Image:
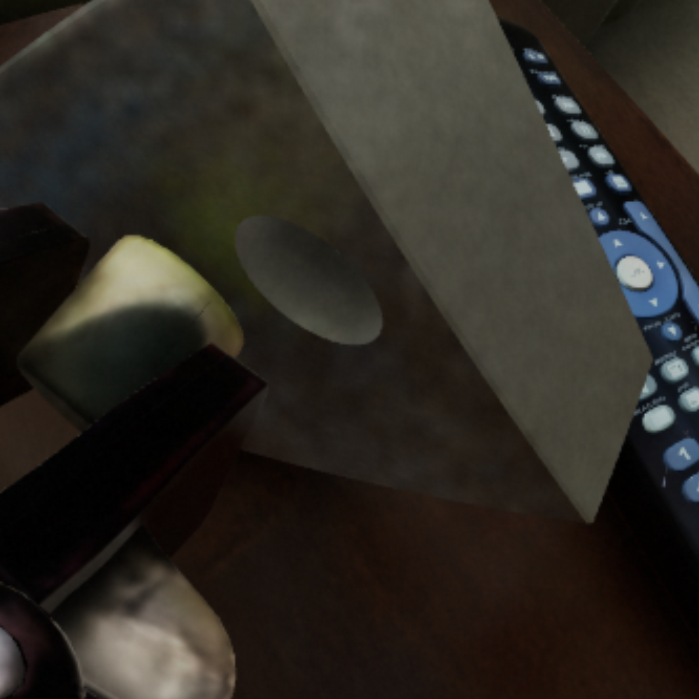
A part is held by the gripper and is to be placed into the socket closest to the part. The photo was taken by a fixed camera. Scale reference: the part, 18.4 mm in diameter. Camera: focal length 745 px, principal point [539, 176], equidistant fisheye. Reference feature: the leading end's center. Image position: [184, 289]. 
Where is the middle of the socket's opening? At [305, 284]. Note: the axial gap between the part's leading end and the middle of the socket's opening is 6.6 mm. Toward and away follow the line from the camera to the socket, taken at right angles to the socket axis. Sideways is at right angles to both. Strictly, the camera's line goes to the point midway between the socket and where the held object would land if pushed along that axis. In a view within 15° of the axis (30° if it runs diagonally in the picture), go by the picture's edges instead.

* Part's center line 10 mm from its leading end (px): [130, 355]
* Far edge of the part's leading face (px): [173, 309]
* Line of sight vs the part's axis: 72 deg
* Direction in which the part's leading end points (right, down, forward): [0.39, -0.64, 0.66]
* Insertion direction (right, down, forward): [0.36, -0.61, 0.71]
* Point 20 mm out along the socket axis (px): [197, 426]
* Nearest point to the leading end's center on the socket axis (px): [271, 327]
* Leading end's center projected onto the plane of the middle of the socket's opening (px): [218, 251]
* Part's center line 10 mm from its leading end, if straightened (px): [130, 353]

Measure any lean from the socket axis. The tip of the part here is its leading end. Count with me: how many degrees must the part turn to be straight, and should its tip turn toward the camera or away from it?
4 degrees, away from the camera.

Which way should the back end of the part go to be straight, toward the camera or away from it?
Toward the camera, by 4°.

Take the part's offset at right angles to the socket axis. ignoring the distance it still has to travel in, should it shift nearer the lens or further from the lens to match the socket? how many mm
nearer the lens, 8.3 mm
